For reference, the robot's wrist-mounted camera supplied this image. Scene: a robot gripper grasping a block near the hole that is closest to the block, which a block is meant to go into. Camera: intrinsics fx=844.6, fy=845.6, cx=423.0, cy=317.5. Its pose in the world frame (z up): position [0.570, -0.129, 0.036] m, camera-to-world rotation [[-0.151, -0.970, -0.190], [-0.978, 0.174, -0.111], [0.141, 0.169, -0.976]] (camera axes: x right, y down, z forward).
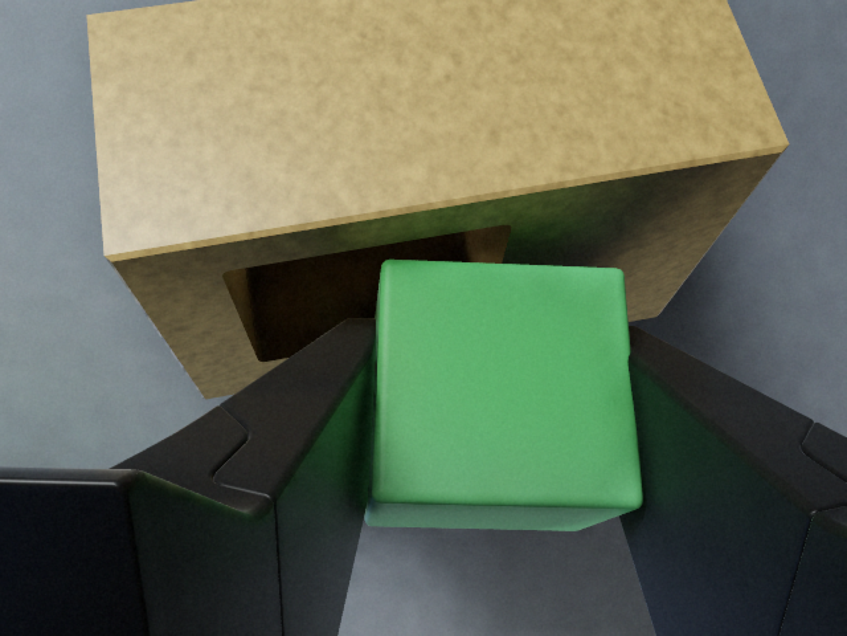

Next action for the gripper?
Tilt the block's rear end 13 degrees to the right, pivoting on its leading end. Twist it 3 degrees anticlockwise, as seen from its rear end. Move the block 15.3 mm to the left. Then slide it straight in.
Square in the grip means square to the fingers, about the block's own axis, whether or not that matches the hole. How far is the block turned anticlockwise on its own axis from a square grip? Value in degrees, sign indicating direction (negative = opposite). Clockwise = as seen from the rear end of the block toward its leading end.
-5
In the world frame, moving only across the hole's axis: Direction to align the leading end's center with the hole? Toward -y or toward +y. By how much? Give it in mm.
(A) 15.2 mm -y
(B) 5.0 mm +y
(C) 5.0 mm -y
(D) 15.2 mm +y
D
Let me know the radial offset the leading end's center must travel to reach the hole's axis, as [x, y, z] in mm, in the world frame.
[-1.0, 15.2, -1.5]
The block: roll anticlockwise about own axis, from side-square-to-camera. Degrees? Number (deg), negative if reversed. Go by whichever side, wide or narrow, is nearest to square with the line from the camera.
-10
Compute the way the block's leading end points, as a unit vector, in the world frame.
[0.85, -0.21, -0.49]
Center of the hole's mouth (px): (372, 300)
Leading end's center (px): (488, 292)
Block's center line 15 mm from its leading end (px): (489, 403)
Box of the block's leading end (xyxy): [376, 246, 624, 328]
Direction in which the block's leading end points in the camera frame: [0.01, -0.94, 0.34]
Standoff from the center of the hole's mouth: 2.4 mm
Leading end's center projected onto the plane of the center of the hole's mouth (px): (484, 275)
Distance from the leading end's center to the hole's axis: 15.3 mm
